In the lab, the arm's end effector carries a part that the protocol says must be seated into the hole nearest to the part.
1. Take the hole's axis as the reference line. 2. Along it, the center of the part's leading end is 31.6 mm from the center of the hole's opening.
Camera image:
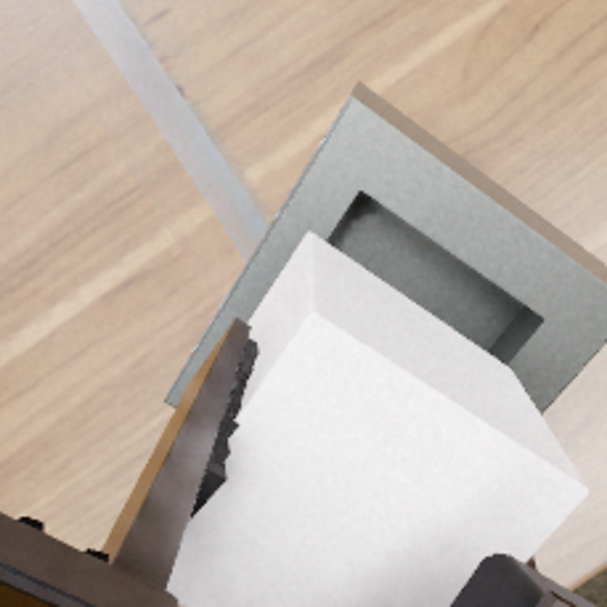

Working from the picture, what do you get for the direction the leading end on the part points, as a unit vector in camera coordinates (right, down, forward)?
[-0.09, -0.44, 0.89]
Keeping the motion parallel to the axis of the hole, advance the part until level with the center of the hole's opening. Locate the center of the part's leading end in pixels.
[349, 354]
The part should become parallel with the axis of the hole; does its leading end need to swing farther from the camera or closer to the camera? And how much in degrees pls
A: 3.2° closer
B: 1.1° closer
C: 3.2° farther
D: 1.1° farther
A
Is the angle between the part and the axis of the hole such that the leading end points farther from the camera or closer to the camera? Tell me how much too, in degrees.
farther, 3.2°
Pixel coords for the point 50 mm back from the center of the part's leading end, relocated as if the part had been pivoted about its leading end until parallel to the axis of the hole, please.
[329, 506]
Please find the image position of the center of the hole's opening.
[390, 345]
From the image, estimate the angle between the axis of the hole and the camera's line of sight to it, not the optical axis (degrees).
22.6°
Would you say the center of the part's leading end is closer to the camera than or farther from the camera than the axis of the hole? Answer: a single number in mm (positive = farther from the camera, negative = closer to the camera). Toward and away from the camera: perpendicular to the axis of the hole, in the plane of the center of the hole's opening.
4
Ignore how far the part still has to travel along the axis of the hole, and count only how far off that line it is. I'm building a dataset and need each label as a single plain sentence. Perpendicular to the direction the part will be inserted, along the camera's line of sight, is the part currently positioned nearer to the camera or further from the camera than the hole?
It is positioned further from the camera.
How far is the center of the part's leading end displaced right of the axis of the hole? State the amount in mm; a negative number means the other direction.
-12
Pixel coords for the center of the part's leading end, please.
[343, 400]
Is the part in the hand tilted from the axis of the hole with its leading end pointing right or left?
left
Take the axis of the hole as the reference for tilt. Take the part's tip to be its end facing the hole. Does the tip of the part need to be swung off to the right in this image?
Yes.
